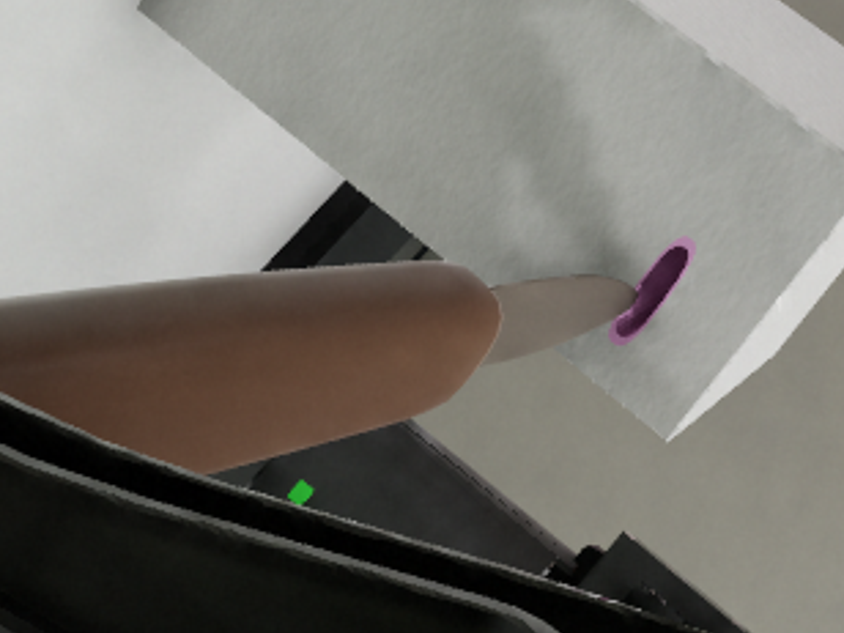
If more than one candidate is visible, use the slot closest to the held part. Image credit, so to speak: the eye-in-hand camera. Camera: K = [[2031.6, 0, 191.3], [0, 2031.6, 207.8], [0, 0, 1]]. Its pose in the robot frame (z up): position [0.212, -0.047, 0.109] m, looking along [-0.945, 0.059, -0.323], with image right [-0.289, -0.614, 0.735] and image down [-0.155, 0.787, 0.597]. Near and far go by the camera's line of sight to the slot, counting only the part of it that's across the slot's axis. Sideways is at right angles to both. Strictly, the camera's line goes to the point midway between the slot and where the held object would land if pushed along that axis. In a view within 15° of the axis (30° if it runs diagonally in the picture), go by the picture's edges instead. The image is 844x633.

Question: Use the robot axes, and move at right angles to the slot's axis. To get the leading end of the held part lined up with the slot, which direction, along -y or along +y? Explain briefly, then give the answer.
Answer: Move down in the image ≈ 0.2 mm, along [-0.14, 0.36, 0.92]
Move farther from the camera ≈ -2.7 mm, along [-0.33, 0.86, -0.38]
y: 0.2 × 0.36 + -2.7 × 0.86 = -2.2 mm
Answer: -y
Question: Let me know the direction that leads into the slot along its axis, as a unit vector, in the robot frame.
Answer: [-0.93, -0.36, 0.00]
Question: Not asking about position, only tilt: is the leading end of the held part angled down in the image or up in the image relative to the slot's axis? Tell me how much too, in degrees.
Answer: Down, 9°
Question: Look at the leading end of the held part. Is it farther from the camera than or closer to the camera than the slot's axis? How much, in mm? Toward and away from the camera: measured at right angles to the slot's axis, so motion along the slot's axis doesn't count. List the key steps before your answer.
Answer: Leading end at [632, 301], slot at [651, 292]
Gap along the axis ≈ 0.1 mm
Pushed straight in, it lands at [632, 301]
Its miss has a component of 21.3 px farther from the camera
Scale that way ≈ 8.01 px/mm
Offset = 21.3 / 8.01 = 2.7 mm
Answer: Farther, 2.7 mm
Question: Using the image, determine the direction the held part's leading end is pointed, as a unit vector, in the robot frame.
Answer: [-0.92, -0.35, 0.16]
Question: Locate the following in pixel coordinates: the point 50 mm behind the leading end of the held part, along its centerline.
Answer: [416, 339]
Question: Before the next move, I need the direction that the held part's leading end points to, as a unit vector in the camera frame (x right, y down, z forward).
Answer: [0.60, -0.04, 0.80]
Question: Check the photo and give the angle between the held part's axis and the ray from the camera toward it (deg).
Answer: 25°
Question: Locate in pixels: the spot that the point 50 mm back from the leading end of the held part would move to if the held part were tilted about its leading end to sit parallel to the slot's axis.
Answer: [477, 392]
